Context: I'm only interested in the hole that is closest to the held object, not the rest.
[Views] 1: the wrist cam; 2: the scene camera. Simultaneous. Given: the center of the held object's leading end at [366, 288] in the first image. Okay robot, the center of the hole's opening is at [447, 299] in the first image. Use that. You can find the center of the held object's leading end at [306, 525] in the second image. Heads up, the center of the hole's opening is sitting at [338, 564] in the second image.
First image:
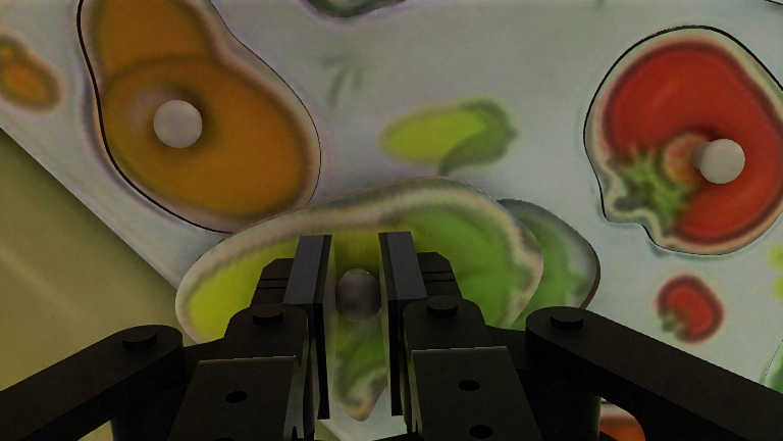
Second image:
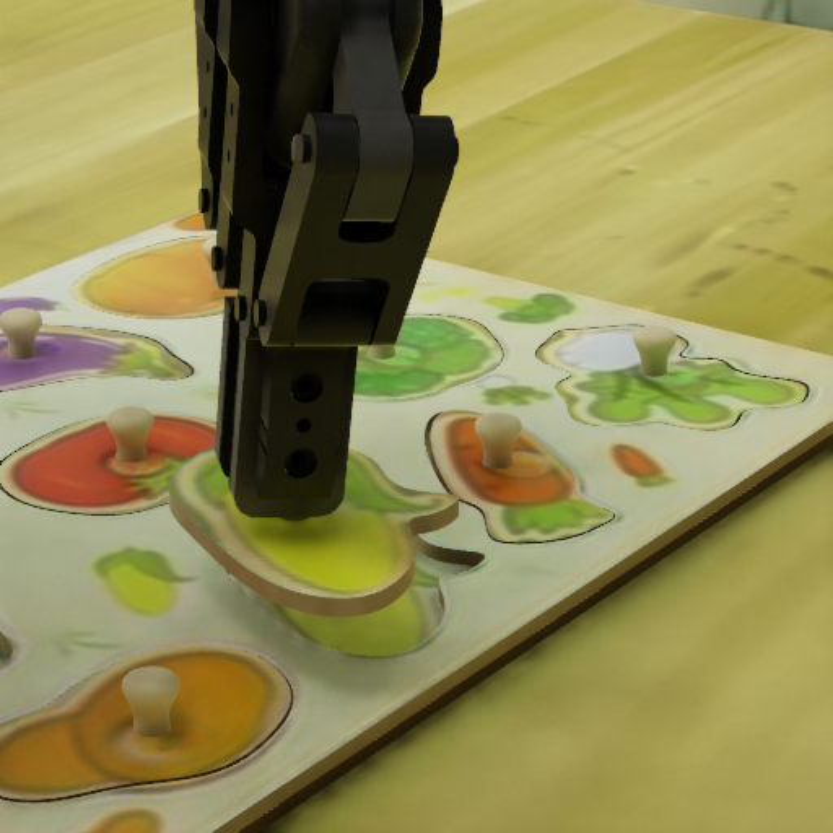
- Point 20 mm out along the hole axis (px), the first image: [458, 328]
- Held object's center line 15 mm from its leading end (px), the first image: [369, 310]
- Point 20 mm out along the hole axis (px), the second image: [337, 478]
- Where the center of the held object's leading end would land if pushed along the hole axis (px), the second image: [306, 613]
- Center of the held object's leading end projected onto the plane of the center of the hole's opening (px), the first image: [363, 262]
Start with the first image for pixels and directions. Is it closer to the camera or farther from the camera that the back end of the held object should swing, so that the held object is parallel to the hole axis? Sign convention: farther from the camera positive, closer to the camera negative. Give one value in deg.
1
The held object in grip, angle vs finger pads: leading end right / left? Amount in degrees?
Left, 2°
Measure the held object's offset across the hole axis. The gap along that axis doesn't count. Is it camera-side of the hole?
Yes.
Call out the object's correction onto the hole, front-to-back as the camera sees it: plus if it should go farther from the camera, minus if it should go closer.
+15.3 mm
